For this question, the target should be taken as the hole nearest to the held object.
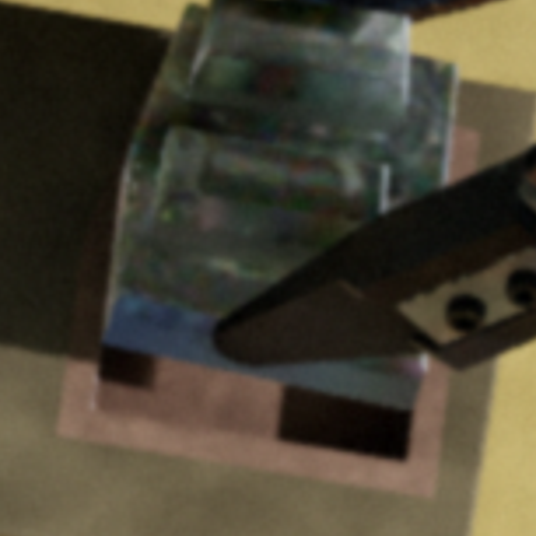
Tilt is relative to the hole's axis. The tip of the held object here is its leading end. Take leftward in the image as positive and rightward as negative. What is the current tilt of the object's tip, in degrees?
6°

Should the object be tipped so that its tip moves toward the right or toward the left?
Its tip should move toward the right.

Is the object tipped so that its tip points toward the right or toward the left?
Its tip points toward the left.
